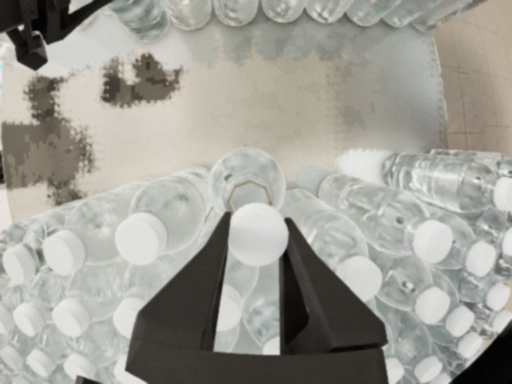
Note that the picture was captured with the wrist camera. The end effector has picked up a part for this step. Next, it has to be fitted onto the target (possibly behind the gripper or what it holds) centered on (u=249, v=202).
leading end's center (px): [256, 230]
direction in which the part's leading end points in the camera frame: [-0.07, -0.13, 0.99]
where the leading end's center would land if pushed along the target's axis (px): [255, 227]
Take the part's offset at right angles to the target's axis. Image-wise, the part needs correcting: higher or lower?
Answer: Higher
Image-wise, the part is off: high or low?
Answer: Low
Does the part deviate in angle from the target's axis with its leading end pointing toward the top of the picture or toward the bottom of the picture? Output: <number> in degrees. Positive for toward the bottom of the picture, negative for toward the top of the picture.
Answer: 2
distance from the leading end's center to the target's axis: 13.9 mm
